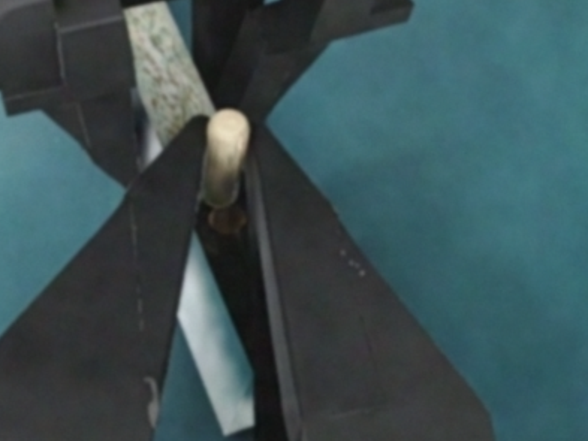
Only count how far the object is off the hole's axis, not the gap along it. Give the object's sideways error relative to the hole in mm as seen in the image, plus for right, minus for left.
-3 mm

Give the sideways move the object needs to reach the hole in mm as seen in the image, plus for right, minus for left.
+3 mm

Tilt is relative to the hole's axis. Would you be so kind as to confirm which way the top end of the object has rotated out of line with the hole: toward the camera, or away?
Away

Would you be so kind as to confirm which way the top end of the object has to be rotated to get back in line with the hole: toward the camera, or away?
Toward

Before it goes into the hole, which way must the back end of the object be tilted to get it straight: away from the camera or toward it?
The back end must be tilted 6° toward the camera.

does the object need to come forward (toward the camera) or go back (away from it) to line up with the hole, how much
forward, 4 mm
